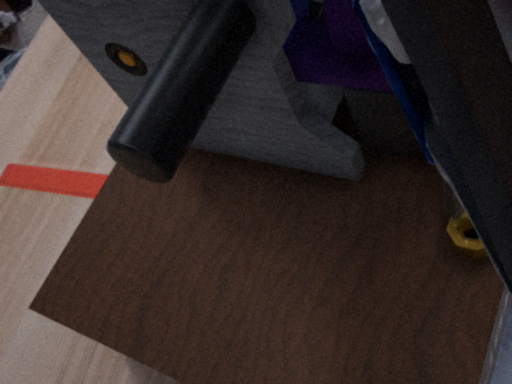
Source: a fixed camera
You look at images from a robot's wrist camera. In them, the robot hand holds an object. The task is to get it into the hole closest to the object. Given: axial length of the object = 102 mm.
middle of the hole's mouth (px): x=473, y=227
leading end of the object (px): x=456, y=217
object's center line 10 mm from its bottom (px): x=455, y=203
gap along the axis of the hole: 1 mm
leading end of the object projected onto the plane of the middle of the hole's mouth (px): x=456, y=219
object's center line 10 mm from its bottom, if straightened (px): x=455, y=203
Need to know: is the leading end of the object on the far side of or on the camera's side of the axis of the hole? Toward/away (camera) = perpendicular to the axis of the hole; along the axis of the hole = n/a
far side
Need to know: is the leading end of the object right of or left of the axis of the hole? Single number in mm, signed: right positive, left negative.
-5
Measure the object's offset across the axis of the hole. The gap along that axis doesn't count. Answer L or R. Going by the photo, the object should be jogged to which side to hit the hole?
R
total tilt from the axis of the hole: 1°
